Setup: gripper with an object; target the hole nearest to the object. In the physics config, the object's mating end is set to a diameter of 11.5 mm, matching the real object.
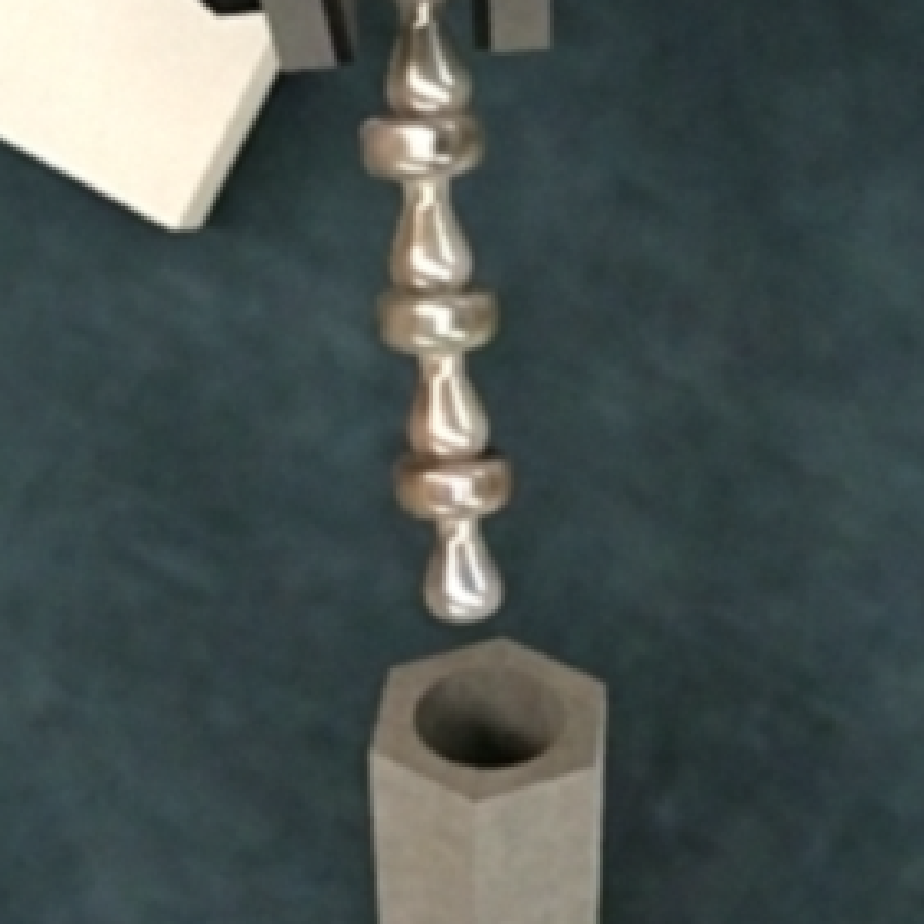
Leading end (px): (465, 614)
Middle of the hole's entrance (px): (489, 716)
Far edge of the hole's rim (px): (488, 666)
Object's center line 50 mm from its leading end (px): (419, 94)
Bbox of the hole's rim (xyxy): [413, 666, 565, 769]
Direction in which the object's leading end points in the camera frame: [0.09, 0.93, 0.35]
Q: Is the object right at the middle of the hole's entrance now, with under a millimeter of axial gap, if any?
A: No
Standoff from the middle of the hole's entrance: 9.3 mm
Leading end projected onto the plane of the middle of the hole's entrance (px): (466, 685)
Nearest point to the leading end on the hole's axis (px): (488, 645)
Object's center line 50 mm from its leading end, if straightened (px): (456, 148)
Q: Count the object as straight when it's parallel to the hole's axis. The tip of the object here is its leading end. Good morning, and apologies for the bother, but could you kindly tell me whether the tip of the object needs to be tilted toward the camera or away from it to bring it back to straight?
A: Away
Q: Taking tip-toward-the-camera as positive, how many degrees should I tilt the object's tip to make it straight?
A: -20.3 degrees
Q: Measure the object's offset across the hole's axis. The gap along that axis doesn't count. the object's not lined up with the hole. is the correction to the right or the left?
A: to the right
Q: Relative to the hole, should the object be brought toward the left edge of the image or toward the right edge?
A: It should be brought toward the right edge.
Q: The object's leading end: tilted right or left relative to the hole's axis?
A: Right
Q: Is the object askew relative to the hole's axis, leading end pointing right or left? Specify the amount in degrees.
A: Right, 3.9°
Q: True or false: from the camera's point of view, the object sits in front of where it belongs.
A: False
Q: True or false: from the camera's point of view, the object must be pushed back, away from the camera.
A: False
